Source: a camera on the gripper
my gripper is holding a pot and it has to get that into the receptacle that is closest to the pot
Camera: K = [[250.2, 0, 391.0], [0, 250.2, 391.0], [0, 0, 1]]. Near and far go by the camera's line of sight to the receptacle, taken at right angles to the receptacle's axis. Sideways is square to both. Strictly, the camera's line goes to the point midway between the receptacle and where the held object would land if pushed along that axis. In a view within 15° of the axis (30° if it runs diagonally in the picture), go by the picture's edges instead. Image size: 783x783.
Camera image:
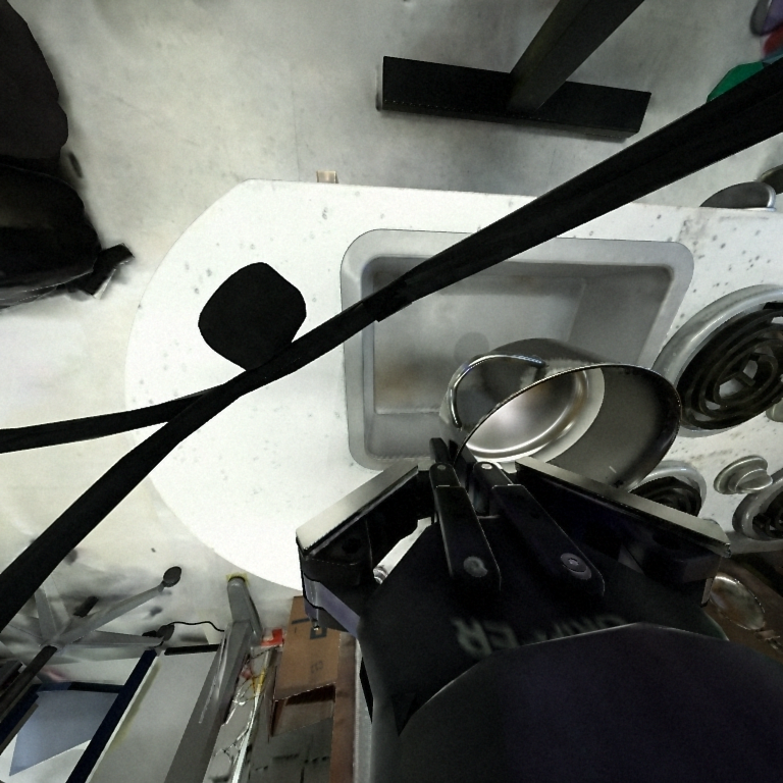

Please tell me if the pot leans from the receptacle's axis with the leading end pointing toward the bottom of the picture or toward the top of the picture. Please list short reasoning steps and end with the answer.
Leading end at [510, 406]
50 mm back along its center line: [549, 451]
If it were straight, that would be at [553, 443]
The difference has a component of 9.2 px toward the bottom of the picture
At about 1.68 px/mm, that's 9.2 / 1.68 = 5.5 mm
Its tail end leans asin(5.5 / 50) = 6° that way, so its leading end points toward the top of the picture
So: Up

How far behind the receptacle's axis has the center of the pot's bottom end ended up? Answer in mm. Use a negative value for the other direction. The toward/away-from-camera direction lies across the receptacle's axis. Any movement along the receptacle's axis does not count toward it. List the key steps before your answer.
Leading end at [510, 406], receptacle at [505, 373]
Gap along the axis ≈ 12.2 mm
Pushed straight in, it lands at [502, 399]
Its miss has a component of 16.0 px away from the viewer
Scale that way ≈ 1.03 px/mm
Offset = 16.0 / 1.03 = 15.5 mm
So: 15.5

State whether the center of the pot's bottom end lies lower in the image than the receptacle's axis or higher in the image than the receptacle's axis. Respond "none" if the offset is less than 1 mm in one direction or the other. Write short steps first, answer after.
Leading end at [510, 406], receptacle at [505, 373]
Gap along the axis ≈ 12.2 mm
Pushed straight in, it lands at [502, 399]
Its miss has a component of 22.6 px toward the bottom of the picture
Scale that way ≈ 1.28 px/mm
Offset = 22.6 / 1.28 = 17.7 mm
So: Lower
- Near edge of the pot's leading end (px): [463, 372]
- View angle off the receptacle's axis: 35°
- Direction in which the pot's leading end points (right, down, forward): [-0.07, -0.51, 0.86]
